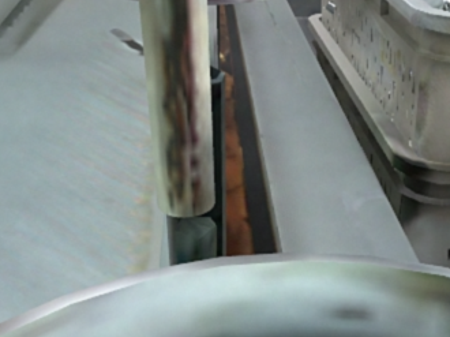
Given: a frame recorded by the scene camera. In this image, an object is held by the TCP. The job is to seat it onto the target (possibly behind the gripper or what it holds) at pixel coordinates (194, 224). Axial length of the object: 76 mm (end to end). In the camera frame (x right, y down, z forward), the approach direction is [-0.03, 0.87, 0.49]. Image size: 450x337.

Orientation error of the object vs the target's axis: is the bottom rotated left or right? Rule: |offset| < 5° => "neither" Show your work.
Bottom at [186, 202]
30 mm back along its center line: [177, 69]
If it were straight, that would be at [179, 67]
The difference has a component of 1.8 px left
At about 5.2 px/mm, that's 1.8 / 5.2 = 0.3 mm
Its top leans asin(0.3 / 30) = 1° that way, so its bottom points right
=> neither
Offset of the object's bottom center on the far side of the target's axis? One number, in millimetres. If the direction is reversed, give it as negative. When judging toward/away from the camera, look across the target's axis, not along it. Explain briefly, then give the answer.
Bottom at [186, 202], target at [194, 224]
Gap along the axis ≈ 0.9 mm
Pushed straight on, it lands at [186, 206]
Its miss has a component of 18.2 px away from the camera
Scale that way ≈ 2.34 px/mm
Offset = 18.2 / 2.34 = 7.8 mm
=> 7.8
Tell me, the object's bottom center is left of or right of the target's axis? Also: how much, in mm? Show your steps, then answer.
Bottom at [186, 202], target at [194, 224]
Gap along the axis ≈ 0.9 mm
Pushed straight on, it lands at [186, 206]
Its miss has a component of 7.5 px left
Scale that way ≈ 4.74 px/mm
Offset = 7.5 / 4.74 = 1.6 mm
=> 1.6 mm left
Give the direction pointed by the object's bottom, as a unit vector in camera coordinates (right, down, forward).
[-0.02, 0.86, 0.52]
